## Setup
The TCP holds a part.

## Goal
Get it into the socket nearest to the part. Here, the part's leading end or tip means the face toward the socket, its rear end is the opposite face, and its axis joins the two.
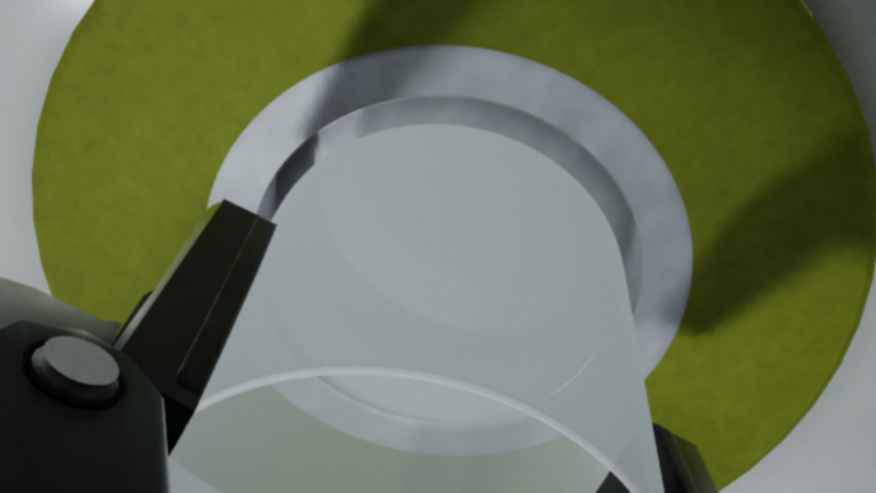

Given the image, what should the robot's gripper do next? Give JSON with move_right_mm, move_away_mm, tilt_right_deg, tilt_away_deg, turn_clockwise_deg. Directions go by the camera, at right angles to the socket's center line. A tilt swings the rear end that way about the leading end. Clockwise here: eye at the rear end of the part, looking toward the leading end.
{"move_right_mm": 0.1, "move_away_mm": 2.3, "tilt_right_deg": 2, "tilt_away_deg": 2, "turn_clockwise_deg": 0}
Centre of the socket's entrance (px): (444, 274)
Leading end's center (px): (442, 285)
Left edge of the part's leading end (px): (265, 261)
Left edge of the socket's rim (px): (251, 251)
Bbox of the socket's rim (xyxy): [251, 95, 642, 422]
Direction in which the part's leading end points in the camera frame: [0.10, -0.47, 0.87]
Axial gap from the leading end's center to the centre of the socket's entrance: 6 mm
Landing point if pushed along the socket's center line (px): (445, 258)
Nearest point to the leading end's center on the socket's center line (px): (441, 301)
